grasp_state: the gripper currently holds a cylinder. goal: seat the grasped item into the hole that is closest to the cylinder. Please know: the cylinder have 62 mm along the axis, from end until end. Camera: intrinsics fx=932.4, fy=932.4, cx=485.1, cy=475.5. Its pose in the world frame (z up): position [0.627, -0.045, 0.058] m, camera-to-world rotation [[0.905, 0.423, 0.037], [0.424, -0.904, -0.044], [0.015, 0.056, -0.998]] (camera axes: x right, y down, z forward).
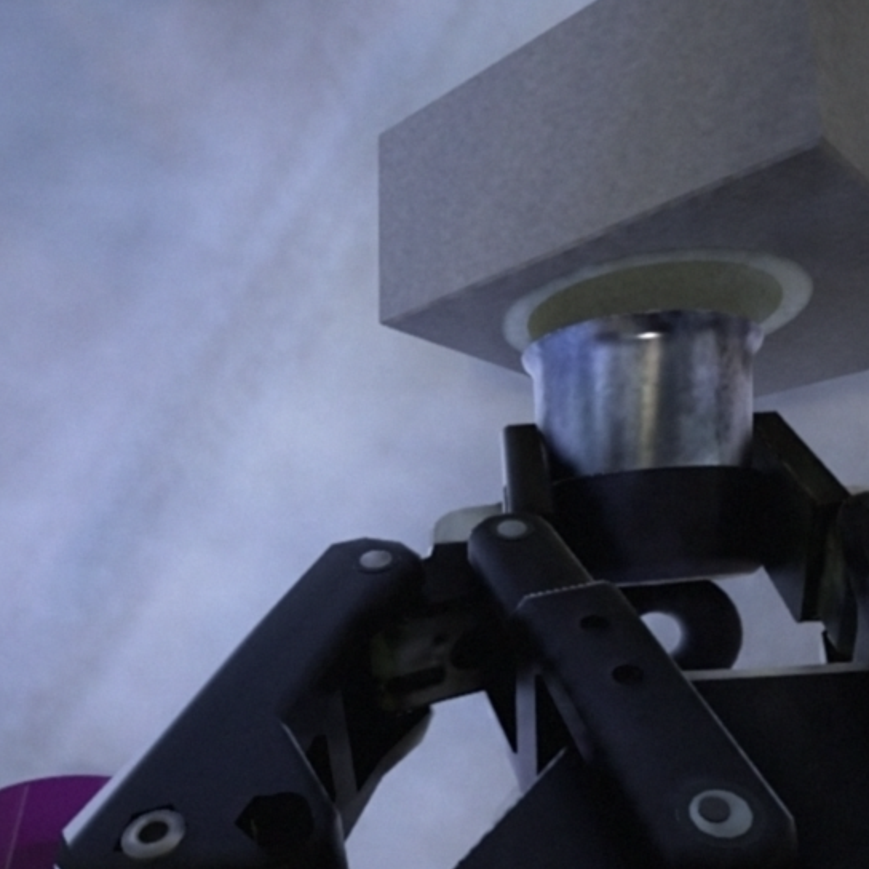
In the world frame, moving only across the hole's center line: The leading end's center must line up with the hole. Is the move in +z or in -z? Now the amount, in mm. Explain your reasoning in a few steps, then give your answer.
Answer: Move right ≈ 2.5 mm, along [0.85, 0.49, 0.19]
Move away from the camera ≈ -6.2 mm, along [0.30, -0.16, -0.94]
z: 2.5 × 0.19 + -6.2 × -0.94 = 6.3 mm
=> 6.3 mm +z
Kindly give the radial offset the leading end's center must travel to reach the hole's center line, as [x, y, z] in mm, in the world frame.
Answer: [0.3, 2.2, 6.3]
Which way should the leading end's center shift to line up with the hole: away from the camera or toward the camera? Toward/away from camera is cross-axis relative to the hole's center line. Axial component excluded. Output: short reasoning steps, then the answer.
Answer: Leading end at [639, 349], hole at [651, 316]
Gap along the axis ≈ 3.5 mm
Pushed straight in, it lands at [638, 331]
Its miss has a component of 13.1 px away from the camera
Scale that way ≈ 2.1 px/mm
Offset = 13.1 / 2.1 = 6.2 mm
=> Toward
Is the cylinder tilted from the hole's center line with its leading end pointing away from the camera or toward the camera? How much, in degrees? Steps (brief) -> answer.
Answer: Leading end at [639, 349]
30 mm back along its center line: [649, 515]
If it were straight, that would be at [651, 514]
The difference has a component of 1.5 px away from the camera
At about 1.02 px/mm, that's 1.5 / 1.02 = 1.5 mm
Its tail end leans asin(1.5 / 30) = 3° that way, so its leading end points toward the camera
=> 3° toward
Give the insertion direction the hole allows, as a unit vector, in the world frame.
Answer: [-0.43, 0.86, -0.28]
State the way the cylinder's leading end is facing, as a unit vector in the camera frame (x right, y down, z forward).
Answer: [-0.03, -0.98, 0.17]
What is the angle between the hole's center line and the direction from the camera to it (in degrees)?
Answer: 68
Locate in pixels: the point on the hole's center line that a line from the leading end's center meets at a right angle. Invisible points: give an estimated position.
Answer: [653, 335]
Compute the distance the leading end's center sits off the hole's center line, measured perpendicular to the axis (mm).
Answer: 6.7
